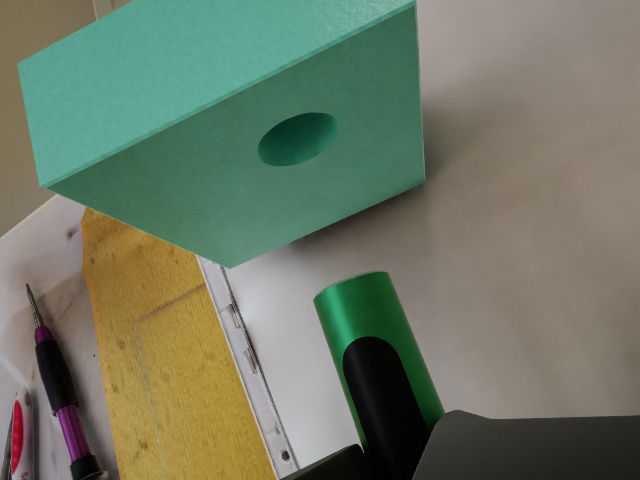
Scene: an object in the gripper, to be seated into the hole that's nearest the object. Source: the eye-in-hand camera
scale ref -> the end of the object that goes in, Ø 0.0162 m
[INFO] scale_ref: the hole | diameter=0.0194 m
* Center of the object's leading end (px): (349, 284)
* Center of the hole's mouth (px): (298, 141)
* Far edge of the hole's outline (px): (306, 160)
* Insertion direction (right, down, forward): [-0.35, -0.88, 0.32]
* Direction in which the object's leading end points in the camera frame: [-0.32, -0.89, 0.32]
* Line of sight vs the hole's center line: 59°
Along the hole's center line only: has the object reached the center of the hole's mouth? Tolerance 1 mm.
No
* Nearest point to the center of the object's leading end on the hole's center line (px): (356, 282)
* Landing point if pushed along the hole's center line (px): (292, 142)
